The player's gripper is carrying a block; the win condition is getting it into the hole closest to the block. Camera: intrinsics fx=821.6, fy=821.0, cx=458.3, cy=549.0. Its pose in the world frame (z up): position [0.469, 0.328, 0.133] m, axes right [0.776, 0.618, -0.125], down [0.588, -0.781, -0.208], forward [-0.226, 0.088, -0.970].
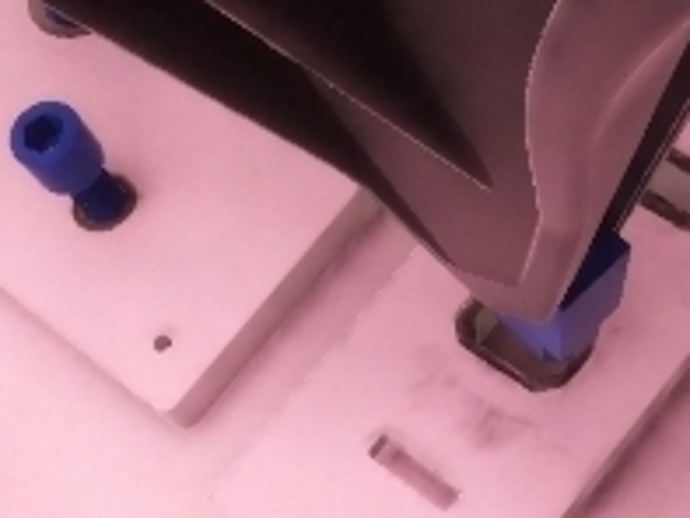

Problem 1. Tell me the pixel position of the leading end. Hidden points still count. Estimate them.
x=538, y=319
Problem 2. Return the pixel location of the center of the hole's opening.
x=521, y=338
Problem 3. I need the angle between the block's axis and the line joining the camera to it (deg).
25 degrees
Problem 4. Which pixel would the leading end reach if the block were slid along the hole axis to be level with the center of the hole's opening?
x=540, y=344
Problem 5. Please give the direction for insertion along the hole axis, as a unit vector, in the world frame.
[0.00, 0.00, -1.00]
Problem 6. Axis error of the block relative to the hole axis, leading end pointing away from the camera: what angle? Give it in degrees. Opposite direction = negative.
2
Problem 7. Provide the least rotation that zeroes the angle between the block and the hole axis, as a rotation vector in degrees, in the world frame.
[-1, -2, 0]
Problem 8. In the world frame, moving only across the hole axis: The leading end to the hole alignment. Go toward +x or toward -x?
-x
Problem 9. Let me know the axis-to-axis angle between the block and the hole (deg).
3 degrees
